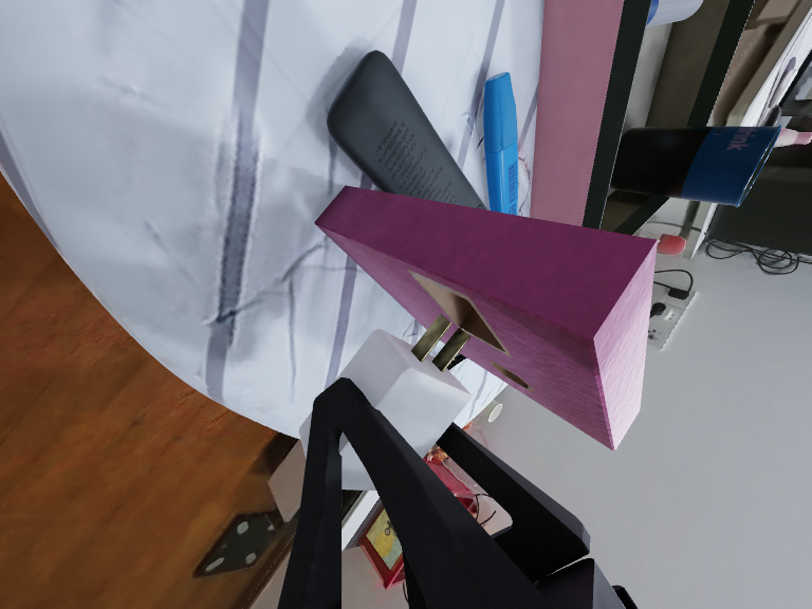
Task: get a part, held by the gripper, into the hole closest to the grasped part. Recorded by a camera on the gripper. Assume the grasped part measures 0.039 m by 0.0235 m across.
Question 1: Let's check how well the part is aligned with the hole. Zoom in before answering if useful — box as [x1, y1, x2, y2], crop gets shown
[190, 160, 520, 490]
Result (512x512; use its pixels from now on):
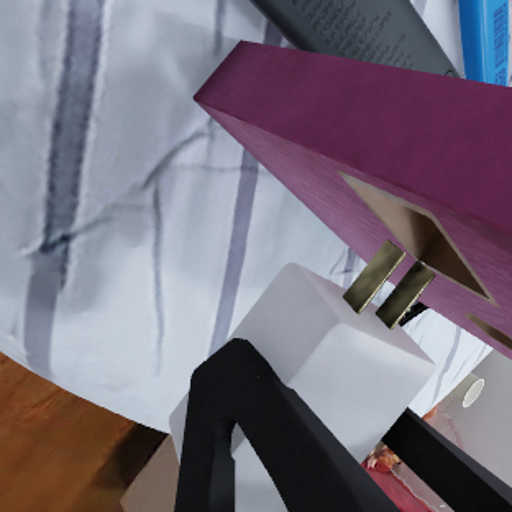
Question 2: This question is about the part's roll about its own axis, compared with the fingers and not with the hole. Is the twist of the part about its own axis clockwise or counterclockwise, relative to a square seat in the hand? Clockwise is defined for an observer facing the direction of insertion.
Counterclockwise
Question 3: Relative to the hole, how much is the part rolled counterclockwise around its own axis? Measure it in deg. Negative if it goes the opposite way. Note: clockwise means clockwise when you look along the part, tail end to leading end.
+5
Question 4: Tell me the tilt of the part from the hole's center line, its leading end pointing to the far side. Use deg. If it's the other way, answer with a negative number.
-12
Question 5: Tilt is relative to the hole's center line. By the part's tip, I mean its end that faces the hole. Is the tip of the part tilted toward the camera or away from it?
toward
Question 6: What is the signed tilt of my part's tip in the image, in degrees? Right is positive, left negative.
2°
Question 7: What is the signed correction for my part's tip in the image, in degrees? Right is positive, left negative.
-2°
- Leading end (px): (412, 257)
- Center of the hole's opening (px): (422, 243)
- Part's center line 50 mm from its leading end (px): (281, 423)
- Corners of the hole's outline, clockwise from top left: (348, 180), (430, 218), (490, 300), (417, 259)
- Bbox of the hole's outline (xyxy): [348, 180, 490, 300]
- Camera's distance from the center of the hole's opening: 11.2 cm
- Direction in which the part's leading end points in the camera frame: [0.61, -0.79, -0.09]
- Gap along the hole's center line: 4.5 mm
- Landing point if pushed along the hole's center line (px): (424, 241)
